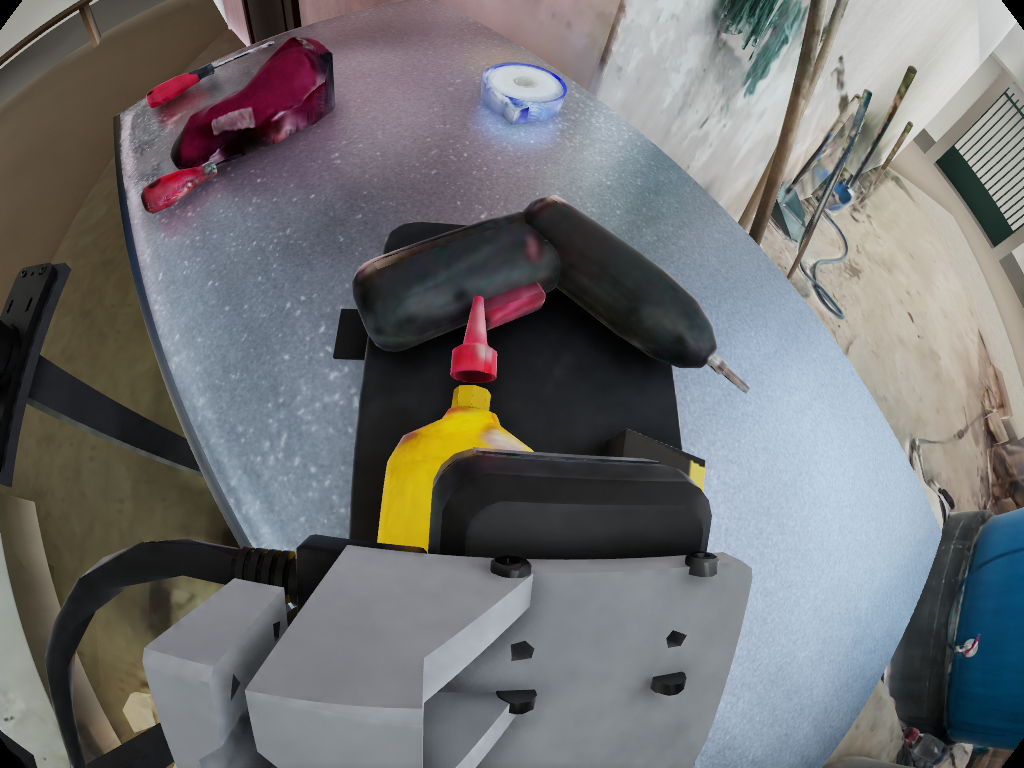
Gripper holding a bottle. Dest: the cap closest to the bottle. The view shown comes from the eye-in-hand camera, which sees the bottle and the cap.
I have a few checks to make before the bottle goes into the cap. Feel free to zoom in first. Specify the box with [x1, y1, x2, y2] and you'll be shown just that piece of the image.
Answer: [390, 320, 530, 460]
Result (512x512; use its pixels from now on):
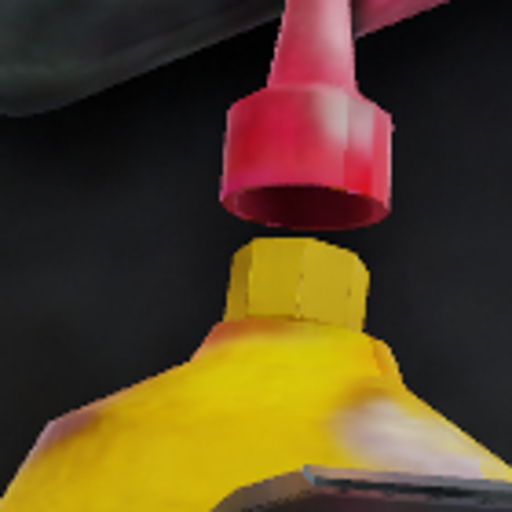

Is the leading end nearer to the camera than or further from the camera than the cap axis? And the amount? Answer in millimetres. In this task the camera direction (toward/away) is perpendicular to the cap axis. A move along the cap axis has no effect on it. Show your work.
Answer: Leading end at (301, 263), cap at (304, 205)
Gap along the axis ≈ 8.5 mm
Pushed straight in, it lands at (307, 191)
Its miss has a component of 14.3 px nearer to the camera
Scale that way ≈ 2.55 px/mm
Offset = 14.3 / 2.55 = 5.6 mm
Answer: 5.6 mm nearer

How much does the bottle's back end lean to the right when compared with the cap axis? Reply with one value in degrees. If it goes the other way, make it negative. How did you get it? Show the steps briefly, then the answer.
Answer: Leading end at (301, 263)
20 mm back along its center line: (280, 433)
If it were straight, that would be at (287, 438)
The difference has a component of 8.1 px to the left
At about 9.15 px/mm, that's 8.1 / 9.15 = 0.9 mm
Its back end leans asin(0.9 / 20) = 3° that way, so its leading end points to the right
Answer: -3

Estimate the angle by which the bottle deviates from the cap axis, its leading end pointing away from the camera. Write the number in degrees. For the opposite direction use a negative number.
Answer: +7
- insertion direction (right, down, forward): [0.05, -0.96, 0.28]
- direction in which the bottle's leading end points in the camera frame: [0.08, -0.91, 0.40]
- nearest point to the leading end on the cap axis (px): (298, 275)
